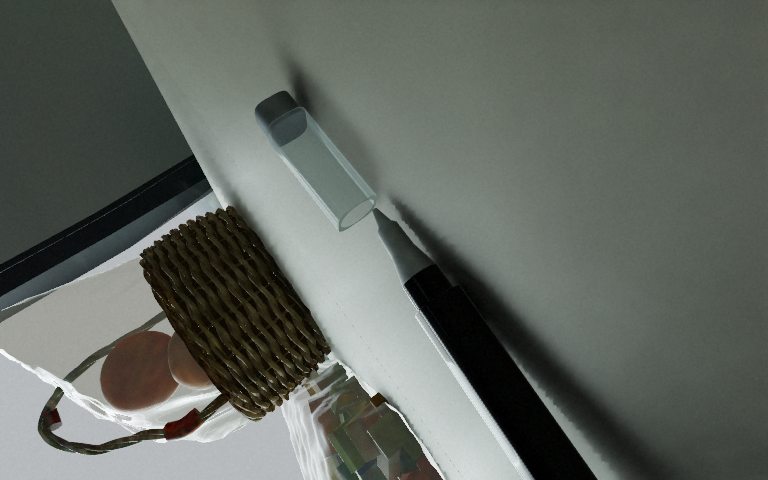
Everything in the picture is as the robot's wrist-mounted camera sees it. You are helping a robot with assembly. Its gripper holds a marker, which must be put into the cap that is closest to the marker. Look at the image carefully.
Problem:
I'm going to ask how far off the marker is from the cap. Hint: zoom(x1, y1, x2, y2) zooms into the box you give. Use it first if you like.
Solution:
zoom(300, 120, 490, 310)
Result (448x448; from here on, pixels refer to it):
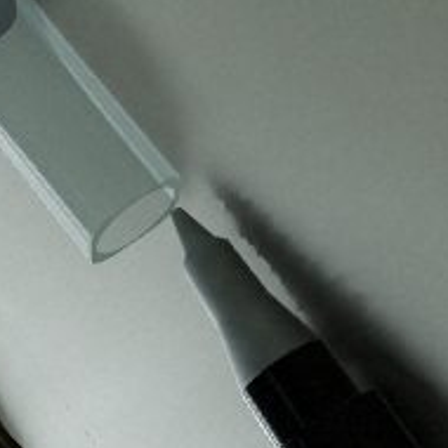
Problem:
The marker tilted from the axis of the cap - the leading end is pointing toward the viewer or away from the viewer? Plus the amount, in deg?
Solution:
2 degrees away
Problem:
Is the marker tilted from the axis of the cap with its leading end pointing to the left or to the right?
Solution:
right
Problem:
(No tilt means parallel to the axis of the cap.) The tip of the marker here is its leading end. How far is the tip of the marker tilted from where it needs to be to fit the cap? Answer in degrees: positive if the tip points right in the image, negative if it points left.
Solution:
+5°
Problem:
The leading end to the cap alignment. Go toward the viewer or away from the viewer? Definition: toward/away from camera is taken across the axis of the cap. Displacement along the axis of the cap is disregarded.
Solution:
away
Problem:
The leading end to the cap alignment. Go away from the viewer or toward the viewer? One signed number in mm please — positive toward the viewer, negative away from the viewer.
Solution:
-1.7
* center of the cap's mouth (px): [135, 220]
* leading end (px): [173, 208]
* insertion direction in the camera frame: [-0.61, -0.75, 0.23]
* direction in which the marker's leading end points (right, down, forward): [-0.54, -0.80, 0.27]
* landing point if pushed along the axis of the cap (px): [160, 192]
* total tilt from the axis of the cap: 5 degrees
